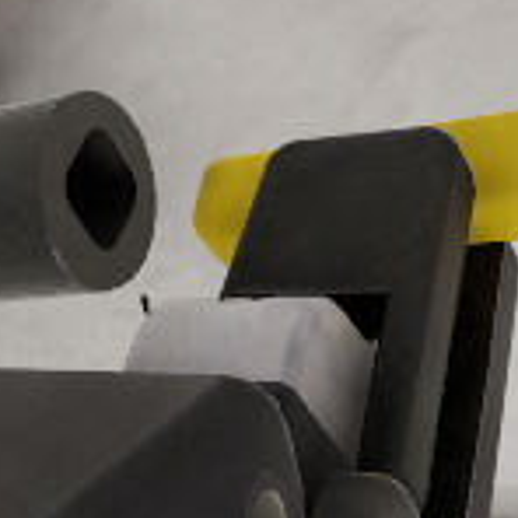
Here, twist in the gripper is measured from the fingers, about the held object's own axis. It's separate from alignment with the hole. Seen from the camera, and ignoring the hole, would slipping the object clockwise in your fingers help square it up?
Yes
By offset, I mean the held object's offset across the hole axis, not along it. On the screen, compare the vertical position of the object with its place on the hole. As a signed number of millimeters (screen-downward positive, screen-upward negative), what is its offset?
+5.2 mm
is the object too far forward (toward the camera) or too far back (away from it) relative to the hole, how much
too far forward, 2.2 mm
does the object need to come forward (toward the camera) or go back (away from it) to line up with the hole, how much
back, 2.2 mm
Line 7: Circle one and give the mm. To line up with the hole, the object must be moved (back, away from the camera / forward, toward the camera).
Back, away from the camera, 2.2 mm
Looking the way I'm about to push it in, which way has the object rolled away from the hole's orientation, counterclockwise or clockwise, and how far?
Counterclockwise, 11°.
